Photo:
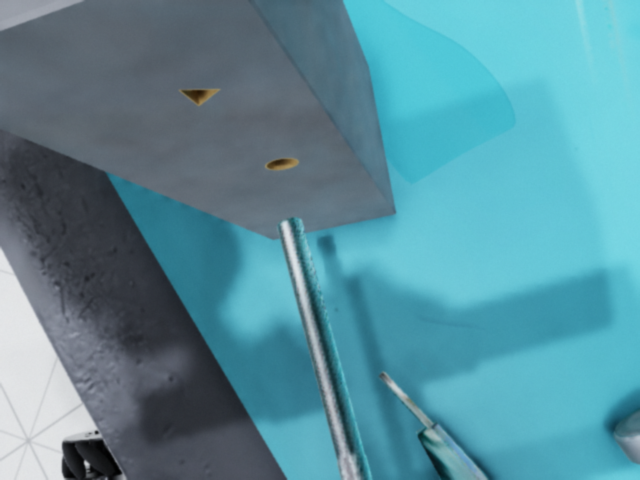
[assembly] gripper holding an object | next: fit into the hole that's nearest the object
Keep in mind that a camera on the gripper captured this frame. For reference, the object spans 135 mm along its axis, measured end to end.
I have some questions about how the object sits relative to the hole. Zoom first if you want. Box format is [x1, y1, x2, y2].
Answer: [90, 140, 400, 450]
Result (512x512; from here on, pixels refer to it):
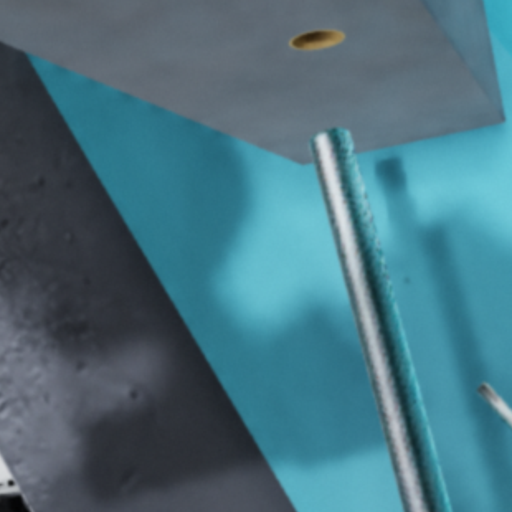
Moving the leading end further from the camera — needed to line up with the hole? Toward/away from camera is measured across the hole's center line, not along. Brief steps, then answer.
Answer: Leading end at (328, 133), hole at (317, 40)
Gap along the axis ≈ 10.9 mm
Pushed straight in, it lands at (315, 49)
Its miss has a component of 9.4 px further from the camera
Scale that way ≈ 2.73 px/mm
Offset = 9.4 / 2.73 = 3.4 mm
Final answer: no
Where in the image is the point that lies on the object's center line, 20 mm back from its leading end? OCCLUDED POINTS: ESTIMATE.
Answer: (369, 292)
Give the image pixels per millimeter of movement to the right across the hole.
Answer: 8.3
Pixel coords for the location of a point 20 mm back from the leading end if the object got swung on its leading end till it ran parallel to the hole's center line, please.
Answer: (351, 296)
